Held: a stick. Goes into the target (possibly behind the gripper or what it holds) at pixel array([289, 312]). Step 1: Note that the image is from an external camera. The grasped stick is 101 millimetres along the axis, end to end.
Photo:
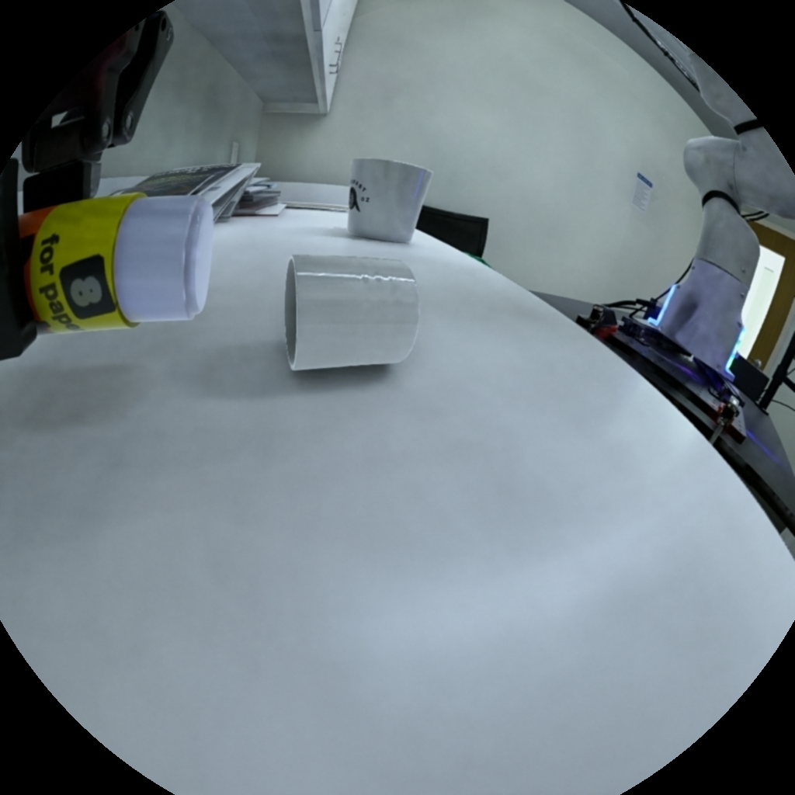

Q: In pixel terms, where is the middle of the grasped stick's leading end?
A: (205, 257)
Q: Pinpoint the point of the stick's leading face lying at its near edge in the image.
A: (195, 251)
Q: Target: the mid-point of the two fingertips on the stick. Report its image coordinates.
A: (38, 321)
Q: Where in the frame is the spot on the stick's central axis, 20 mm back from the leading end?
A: (121, 261)
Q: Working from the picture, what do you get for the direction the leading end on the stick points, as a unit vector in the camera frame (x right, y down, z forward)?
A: [0.89, -0.03, 0.46]
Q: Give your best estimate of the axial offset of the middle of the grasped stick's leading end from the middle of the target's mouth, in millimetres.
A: 20.0 mm
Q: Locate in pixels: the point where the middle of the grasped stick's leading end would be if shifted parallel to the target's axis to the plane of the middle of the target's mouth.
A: (294, 253)
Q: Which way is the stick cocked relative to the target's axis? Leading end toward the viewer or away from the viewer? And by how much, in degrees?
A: away, 0.8°
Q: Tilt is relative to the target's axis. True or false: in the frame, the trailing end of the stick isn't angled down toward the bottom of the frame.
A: True
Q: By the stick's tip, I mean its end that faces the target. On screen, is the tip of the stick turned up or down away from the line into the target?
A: down
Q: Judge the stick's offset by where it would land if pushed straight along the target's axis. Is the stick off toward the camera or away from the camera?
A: toward the camera
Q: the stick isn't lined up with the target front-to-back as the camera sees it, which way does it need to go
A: back, away from the camera
